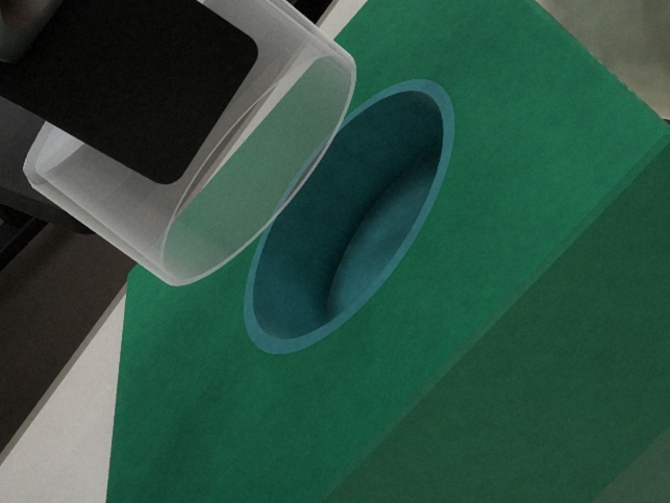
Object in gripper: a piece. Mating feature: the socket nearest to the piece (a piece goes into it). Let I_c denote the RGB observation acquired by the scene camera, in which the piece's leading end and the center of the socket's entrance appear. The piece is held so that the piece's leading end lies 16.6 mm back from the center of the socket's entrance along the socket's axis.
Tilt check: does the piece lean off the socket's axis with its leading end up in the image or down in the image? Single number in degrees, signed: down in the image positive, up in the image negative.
4
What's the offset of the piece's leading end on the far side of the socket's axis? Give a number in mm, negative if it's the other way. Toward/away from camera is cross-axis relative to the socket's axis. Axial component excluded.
1.4
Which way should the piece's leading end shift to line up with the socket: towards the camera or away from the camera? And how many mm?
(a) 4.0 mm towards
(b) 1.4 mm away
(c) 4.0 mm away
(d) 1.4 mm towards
d
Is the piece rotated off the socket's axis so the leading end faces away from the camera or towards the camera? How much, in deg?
1° towards
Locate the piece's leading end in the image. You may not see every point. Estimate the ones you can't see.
[256, 162]
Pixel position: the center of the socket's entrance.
[343, 207]
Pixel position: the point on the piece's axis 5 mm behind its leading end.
[232, 144]
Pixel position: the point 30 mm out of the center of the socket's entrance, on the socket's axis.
[193, 111]
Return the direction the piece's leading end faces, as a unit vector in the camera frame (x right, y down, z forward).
[0.66, 0.61, 0.45]
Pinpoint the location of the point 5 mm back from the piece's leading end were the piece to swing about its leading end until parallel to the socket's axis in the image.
[230, 146]
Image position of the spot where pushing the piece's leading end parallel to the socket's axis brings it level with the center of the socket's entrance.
[335, 213]
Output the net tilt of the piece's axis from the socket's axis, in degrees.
5
